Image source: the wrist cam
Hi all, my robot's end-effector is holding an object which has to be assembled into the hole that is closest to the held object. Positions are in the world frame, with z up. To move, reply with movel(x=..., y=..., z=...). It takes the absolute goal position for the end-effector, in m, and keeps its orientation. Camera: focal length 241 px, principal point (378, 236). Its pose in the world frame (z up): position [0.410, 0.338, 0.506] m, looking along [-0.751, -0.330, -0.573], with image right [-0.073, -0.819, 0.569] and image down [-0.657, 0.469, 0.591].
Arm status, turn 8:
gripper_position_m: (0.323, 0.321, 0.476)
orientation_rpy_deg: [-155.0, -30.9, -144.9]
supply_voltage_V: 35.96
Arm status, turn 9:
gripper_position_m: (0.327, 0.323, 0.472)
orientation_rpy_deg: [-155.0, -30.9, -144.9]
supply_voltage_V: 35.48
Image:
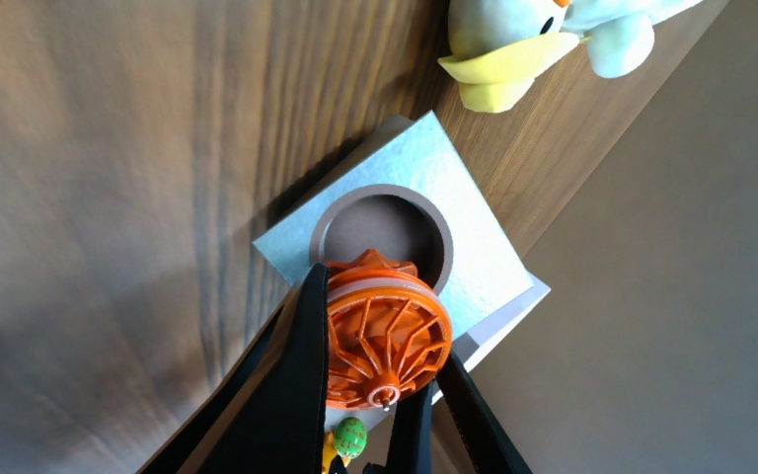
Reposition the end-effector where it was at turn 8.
movel(x=0.323, y=0.321, z=0.476)
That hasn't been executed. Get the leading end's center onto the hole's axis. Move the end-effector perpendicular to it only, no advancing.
movel(x=0.338, y=0.310, z=0.469)
